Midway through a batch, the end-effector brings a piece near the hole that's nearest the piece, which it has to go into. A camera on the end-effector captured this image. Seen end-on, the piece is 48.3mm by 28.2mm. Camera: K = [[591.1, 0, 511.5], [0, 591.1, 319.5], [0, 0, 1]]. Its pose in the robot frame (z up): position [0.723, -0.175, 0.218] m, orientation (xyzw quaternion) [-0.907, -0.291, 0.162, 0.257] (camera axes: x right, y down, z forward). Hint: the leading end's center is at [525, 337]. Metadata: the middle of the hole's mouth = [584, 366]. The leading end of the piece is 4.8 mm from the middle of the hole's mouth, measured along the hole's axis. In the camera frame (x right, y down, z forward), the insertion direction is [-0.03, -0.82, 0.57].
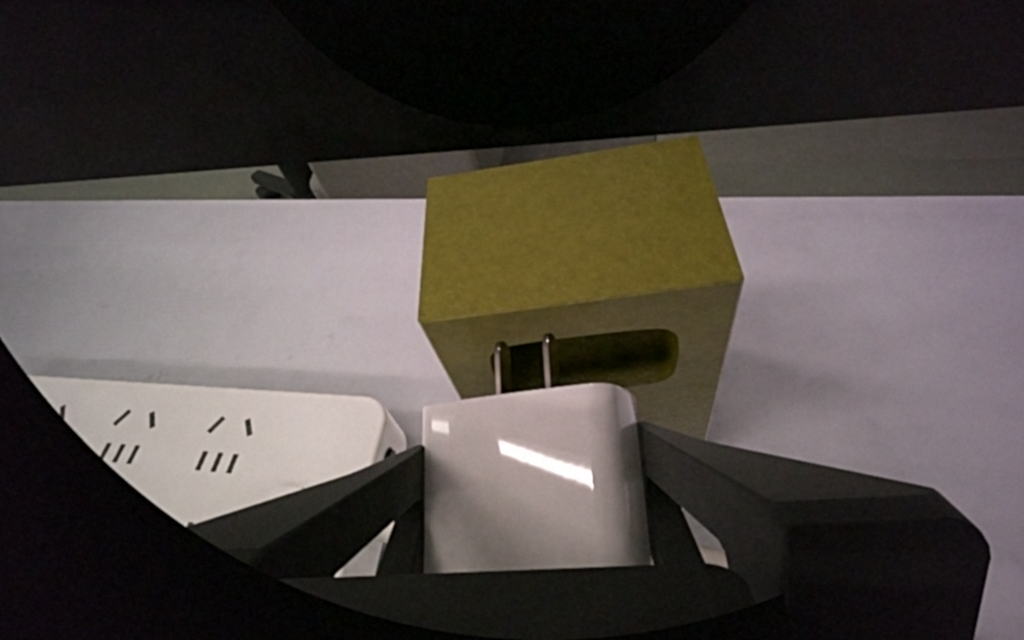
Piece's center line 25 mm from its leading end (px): [530, 441]
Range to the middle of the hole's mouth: 16.8 cm
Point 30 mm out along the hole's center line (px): [596, 469]
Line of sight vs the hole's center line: 60°
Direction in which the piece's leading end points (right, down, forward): [-0.04, -0.95, 0.31]
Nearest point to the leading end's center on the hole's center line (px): [586, 381]
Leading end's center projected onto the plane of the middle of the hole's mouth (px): [524, 321]
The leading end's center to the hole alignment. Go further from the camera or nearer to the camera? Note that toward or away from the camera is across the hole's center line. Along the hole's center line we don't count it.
Further
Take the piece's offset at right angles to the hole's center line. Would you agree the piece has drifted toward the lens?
Yes
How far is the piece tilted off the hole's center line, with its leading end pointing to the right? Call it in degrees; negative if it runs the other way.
1
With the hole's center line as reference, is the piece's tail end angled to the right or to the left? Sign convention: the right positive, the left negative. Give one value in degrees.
-1
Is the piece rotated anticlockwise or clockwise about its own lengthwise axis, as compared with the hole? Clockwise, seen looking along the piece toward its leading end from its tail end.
Anticlockwise
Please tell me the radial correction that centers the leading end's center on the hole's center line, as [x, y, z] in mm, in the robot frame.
[10.6, 8.9, -25.1]
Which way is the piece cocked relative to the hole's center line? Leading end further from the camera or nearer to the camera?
Nearer
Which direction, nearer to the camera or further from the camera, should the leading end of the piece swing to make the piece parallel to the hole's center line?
Further
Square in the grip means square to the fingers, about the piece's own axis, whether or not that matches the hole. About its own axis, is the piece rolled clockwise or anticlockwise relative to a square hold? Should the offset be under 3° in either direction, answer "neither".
Anticlockwise
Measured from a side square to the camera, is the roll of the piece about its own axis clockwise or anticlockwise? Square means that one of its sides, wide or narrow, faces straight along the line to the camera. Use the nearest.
Anticlockwise
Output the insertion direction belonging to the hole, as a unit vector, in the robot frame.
[-0.64, 0.77, 0.00]
